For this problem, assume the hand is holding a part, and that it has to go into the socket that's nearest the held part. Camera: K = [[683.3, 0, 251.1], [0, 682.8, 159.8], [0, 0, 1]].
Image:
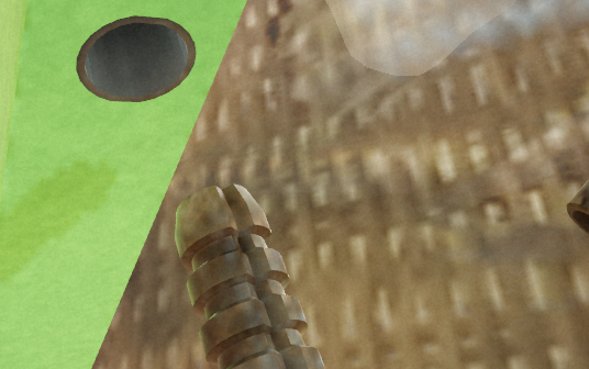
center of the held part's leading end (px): x=211, y=202
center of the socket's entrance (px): x=137, y=61
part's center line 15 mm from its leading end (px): x=259, y=349
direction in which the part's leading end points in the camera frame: [-0.30, -0.81, 0.51]
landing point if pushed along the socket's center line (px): x=183, y=107
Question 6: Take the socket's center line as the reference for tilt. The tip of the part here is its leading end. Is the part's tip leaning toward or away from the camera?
It's leaning toward the camera.
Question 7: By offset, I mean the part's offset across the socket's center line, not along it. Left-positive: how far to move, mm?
3 mm
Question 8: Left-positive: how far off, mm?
-3 mm
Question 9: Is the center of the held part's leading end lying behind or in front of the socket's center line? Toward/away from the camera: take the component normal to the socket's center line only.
behind
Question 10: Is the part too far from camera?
Yes
